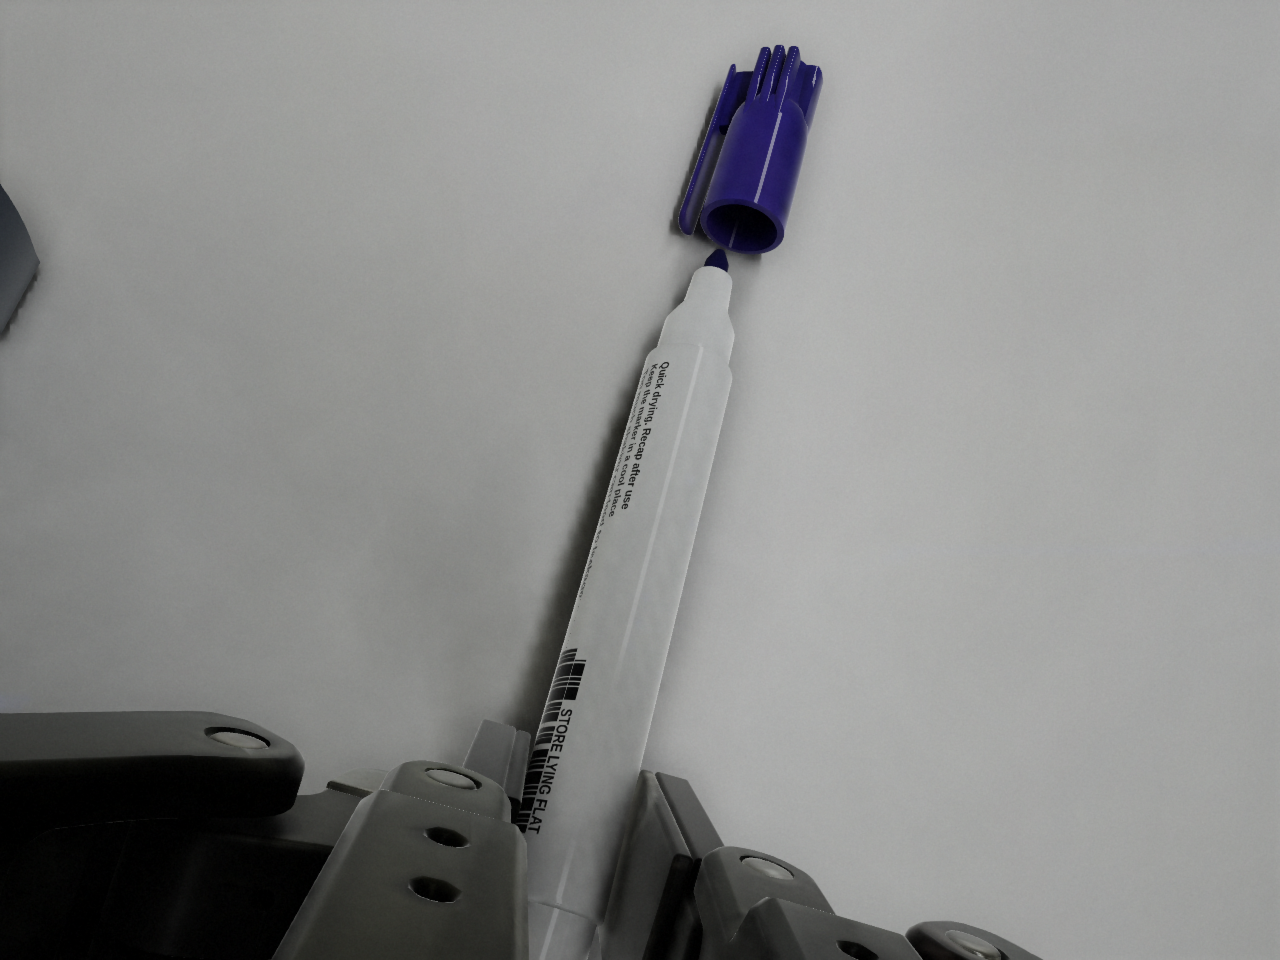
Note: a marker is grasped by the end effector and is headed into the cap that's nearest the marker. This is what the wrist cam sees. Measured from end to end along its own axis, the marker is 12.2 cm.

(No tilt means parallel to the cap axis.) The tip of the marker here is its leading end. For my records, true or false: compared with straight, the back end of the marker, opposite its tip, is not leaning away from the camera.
True

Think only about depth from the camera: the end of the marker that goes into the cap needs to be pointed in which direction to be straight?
Toward the camera

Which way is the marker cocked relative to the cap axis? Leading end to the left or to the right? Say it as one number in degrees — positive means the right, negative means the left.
-1

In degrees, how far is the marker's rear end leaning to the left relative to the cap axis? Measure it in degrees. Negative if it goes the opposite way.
-1

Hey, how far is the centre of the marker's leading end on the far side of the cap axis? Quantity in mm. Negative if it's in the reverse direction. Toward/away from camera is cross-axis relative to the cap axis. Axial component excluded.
+3

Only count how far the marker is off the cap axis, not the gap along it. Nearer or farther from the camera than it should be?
farther
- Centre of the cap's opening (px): (741, 228)
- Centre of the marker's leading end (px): (720, 250)
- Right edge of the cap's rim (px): (776, 238)
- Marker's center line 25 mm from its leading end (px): (692, 355)
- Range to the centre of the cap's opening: 18.8 cm
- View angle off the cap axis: 53°
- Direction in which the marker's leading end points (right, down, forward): [0.23, -0.83, 0.50]
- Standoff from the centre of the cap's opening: 4 mm
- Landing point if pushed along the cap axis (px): (725, 232)
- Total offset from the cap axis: 4 mm
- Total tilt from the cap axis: 9°
